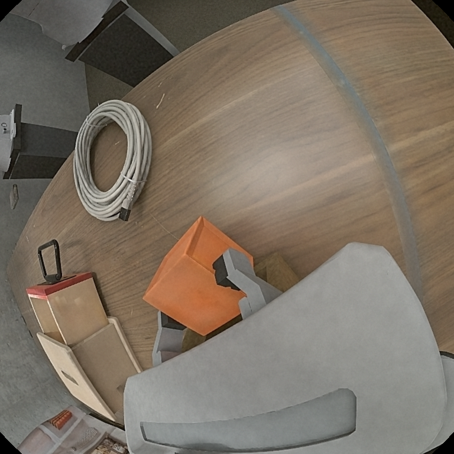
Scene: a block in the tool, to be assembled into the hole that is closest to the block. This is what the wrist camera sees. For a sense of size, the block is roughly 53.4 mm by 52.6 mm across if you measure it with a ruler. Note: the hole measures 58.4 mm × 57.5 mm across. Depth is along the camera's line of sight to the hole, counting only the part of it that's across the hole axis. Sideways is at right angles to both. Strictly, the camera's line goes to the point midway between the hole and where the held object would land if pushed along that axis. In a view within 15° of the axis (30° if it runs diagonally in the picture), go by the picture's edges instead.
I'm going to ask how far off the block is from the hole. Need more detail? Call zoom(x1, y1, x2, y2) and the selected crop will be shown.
zoom(110, 190, 300, 380)
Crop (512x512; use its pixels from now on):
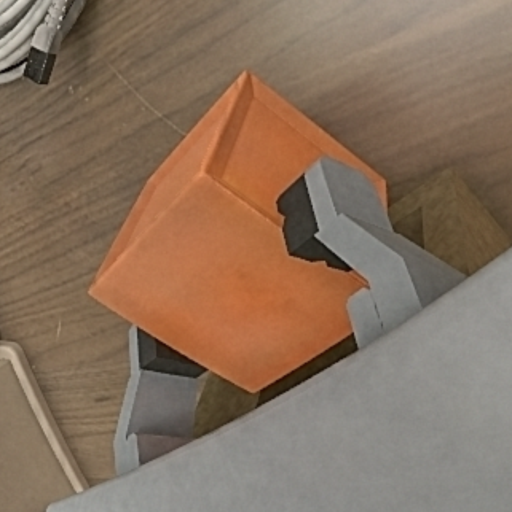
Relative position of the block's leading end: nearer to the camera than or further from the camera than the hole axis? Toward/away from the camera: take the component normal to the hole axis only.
nearer
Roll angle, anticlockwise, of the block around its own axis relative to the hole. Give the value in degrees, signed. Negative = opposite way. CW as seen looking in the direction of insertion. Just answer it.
-1
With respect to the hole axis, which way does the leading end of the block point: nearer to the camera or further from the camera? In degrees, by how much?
further, 1°
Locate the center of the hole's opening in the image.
[343, 306]
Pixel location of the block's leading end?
[323, 286]
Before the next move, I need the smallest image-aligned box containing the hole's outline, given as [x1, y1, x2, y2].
[254, 205, 428, 412]
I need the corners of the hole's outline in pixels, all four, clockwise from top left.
[288, 287], [421, 205], [428, 331], [254, 412]
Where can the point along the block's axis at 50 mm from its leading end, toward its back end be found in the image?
[179, 185]
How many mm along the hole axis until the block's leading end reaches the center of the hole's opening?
10.6 mm
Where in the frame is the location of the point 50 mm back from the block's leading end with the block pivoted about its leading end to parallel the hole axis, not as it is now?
[199, 163]
